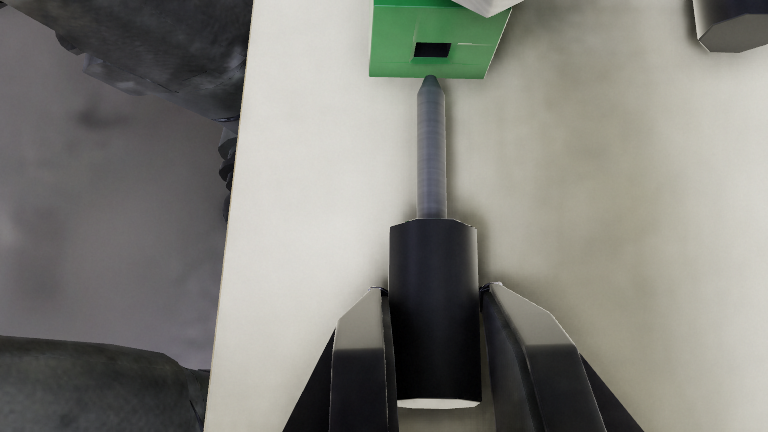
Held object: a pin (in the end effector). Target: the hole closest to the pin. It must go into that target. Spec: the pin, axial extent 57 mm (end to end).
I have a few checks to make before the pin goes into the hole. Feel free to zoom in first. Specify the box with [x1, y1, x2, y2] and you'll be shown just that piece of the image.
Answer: [330, 30, 570, 270]
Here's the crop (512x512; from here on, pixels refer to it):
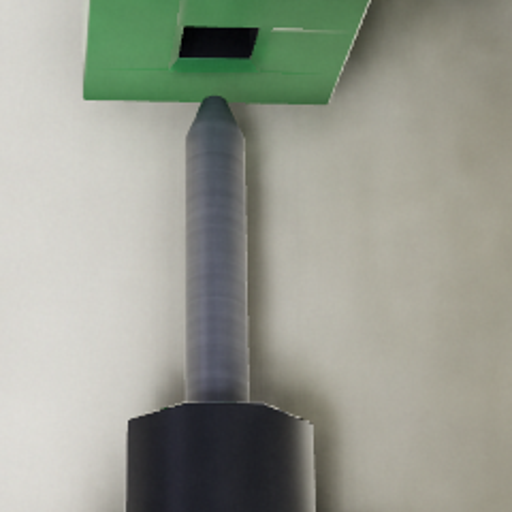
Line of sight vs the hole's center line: 62°
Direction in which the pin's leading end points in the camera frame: [0.01, -0.94, 0.34]
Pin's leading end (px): (214, 99)
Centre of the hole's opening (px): (218, 47)

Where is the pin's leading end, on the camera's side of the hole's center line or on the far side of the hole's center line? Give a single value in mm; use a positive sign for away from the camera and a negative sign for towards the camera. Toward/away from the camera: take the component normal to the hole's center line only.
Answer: 2.5

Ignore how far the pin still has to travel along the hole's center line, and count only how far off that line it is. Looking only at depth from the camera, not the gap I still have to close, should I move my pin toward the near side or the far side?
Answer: Toward the near side.

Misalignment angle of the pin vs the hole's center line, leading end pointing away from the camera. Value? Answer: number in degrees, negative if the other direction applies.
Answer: 4

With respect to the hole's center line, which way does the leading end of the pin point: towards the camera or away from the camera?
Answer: Away
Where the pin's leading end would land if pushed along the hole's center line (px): (213, 61)
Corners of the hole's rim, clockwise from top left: (183, 27), (260, 29), (251, 66), (179, 64)

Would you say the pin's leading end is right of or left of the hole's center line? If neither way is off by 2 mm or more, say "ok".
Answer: ok
